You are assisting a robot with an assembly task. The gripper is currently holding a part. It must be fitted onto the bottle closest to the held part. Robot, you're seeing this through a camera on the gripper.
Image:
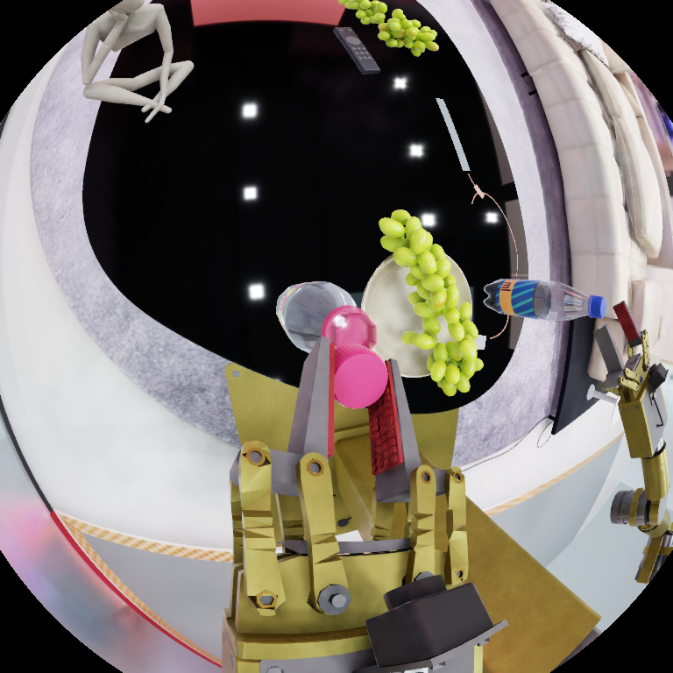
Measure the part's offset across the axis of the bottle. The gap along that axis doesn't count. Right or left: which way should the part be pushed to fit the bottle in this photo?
It should be pushed to the right.
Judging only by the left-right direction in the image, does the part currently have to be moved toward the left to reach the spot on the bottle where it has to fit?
No
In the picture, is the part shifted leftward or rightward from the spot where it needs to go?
It's shifted leftward.
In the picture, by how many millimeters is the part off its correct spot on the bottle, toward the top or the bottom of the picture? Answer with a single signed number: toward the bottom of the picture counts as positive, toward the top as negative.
+16.7 mm
